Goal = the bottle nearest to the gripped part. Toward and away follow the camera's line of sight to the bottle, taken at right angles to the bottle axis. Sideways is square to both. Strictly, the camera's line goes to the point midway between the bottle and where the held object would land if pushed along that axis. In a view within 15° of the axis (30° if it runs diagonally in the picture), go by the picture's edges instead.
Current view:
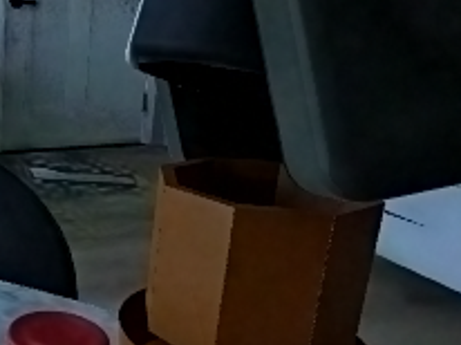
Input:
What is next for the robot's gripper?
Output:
Tilt the gripped part's back end 8° left and 16° toward the camera, pivoting on its leading end. Shift the gripped part 3.1 mm right. Then push it straight on.
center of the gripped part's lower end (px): (243,88)
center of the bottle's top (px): (261,181)
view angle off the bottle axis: 75°
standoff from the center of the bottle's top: 10.3 mm
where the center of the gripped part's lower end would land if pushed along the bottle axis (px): (230,178)
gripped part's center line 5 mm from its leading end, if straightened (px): (249,41)
